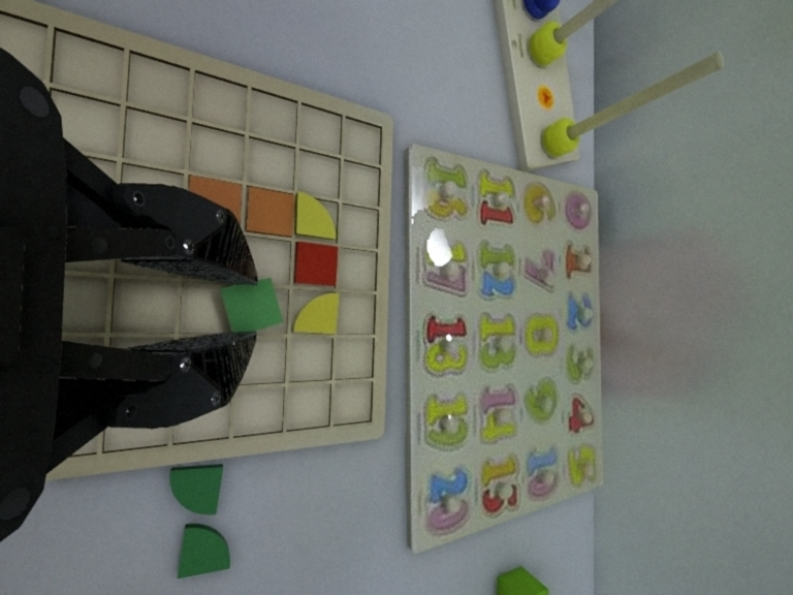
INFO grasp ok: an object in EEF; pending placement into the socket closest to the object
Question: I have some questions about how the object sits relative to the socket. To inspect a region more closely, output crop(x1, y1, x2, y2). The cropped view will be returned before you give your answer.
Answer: crop(160, 200, 320, 360)
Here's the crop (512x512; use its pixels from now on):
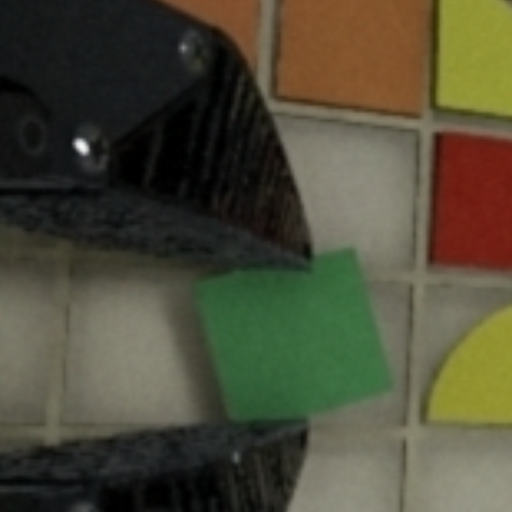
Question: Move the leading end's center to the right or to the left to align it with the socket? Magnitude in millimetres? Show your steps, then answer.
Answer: Leading end at (292, 339), socket at (335, 352)
Gap along the axis ≈ 15.4 mm
Pushed straight in, it lands at (285, 339)
Its miss has a component of 50.2 px to the left
Scale that way ≈ 5.71 px/mm
Offset = 50.2 / 5.71 = 8.8 mm
Final answer: 8.8 mm right
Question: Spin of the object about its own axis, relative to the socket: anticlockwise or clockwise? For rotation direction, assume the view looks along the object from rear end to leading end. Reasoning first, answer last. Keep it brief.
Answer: Across its leading end, its midline runs from (271, 265) to (313, 411)
Matched to the socket, that would run from (296, 263) to (288, 415)
So it's rolled about 18° anticlockwise
Final answer: anticlockwise
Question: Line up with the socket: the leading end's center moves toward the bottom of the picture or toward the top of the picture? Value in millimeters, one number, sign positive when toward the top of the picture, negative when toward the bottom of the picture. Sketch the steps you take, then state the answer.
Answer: Leading end at (292, 339), socket at (335, 352)
Gap along the axis ≈ 15.4 mm
Pushed straight in, it lands at (285, 339)
Its miss has a component of 13.1 px toward the top of the picture
Scale that way ≈ 5.33 px/mm
Offset = 13.1 / 5.33 = 2.5 mm
Final answer: -2.5
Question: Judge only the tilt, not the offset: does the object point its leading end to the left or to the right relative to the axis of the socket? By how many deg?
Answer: Unclear from this view: probably between 30° left and 0°. I'd look again from closer, or from another side.
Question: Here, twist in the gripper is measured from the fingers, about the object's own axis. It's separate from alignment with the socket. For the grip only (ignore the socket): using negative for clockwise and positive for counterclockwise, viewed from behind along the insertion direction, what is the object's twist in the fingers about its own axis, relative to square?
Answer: 16°
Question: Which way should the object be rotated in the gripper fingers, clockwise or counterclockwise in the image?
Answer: Clockwise
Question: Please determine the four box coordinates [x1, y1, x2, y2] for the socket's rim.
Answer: [249, 272, 414, 427]
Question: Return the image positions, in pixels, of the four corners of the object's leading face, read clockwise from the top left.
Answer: (188, 283), (347, 248), (387, 389), (233, 435)
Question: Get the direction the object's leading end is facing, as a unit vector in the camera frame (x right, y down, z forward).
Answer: [-0.55, 0.04, 0.83]
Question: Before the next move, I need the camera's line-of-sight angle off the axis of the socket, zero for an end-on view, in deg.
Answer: 7
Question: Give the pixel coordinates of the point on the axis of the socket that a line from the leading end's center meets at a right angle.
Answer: (345, 353)
